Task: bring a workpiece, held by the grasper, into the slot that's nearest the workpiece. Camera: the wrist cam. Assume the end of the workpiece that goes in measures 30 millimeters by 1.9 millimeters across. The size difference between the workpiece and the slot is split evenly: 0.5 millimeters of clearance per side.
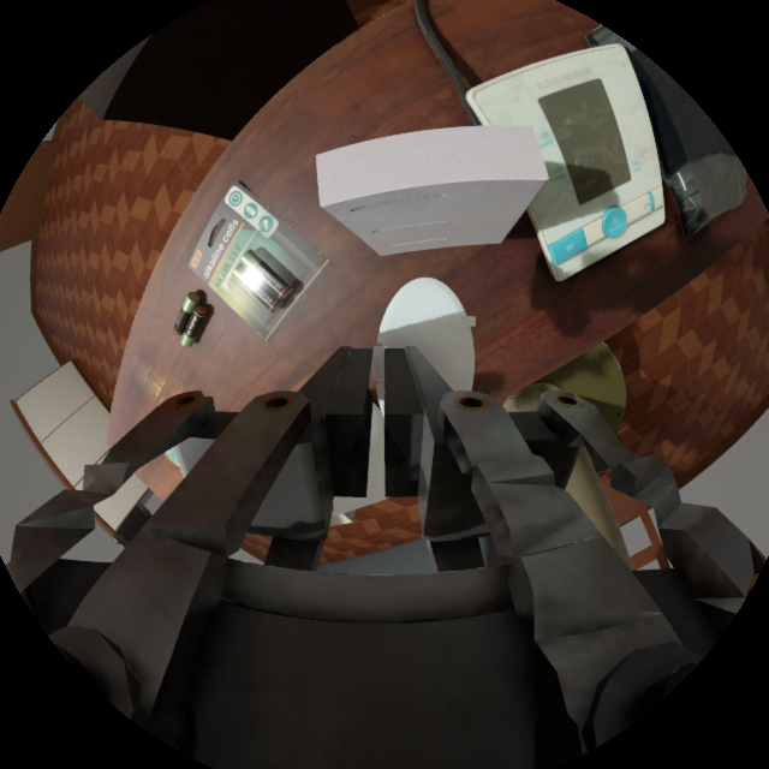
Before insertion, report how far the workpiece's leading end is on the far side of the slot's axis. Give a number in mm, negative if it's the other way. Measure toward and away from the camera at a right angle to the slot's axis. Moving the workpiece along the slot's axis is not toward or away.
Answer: -1.7
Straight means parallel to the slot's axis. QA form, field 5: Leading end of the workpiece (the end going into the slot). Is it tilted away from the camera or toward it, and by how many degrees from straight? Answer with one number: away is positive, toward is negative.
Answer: 8°
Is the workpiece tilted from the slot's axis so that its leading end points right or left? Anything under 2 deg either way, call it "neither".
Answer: right
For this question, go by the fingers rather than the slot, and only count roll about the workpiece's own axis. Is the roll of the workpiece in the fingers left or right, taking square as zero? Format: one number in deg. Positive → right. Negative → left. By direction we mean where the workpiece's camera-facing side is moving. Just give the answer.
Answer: -7
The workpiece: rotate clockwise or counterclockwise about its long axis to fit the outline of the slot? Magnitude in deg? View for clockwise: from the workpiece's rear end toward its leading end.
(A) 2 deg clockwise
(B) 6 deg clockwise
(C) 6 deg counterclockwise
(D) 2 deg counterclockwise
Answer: C
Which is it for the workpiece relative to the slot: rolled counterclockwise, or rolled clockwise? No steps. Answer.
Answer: clockwise
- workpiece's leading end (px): (426, 277)
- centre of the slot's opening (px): (408, 225)
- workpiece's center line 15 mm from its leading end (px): (425, 315)
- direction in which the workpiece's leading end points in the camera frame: [0.02, -0.99, -0.10]
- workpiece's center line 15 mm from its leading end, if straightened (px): (430, 315)
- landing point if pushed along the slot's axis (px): (418, 223)
